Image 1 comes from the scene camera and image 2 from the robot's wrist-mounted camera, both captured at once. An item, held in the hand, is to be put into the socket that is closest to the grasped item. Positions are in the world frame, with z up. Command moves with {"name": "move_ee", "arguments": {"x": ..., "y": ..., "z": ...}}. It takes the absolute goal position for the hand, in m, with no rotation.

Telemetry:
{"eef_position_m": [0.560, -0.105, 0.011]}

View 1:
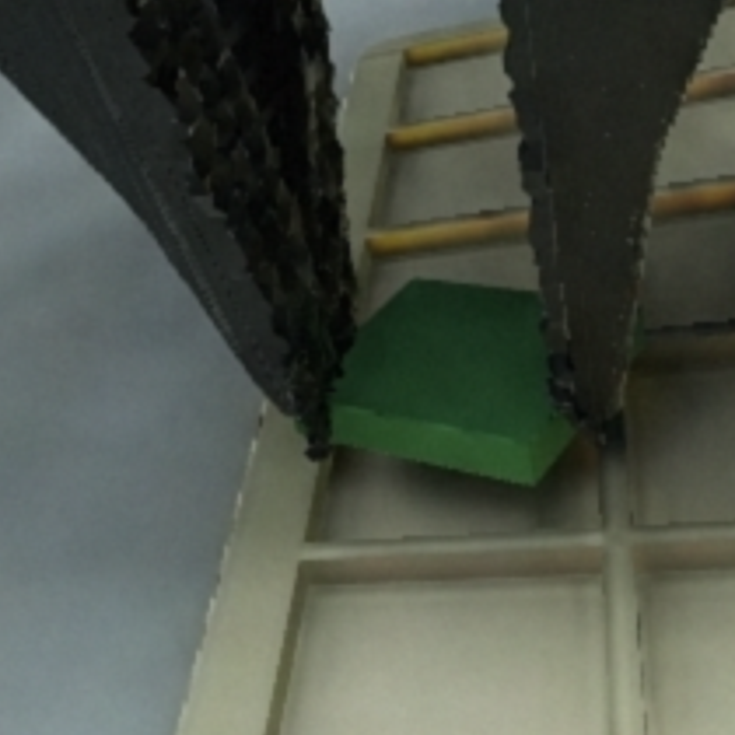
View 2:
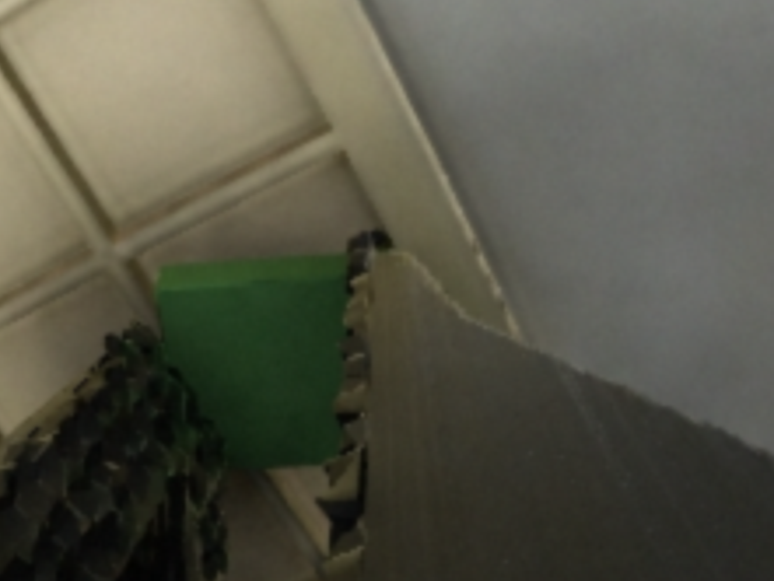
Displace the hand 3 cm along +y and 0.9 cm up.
{"name": "move_ee", "arguments": {"x": 0.560, "y": -0.075, "z": 0.020}}

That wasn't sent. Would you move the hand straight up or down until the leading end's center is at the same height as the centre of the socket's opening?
{"name": "move_ee", "arguments": {"x": 0.560, "y": -0.105, "z": 0.007}}
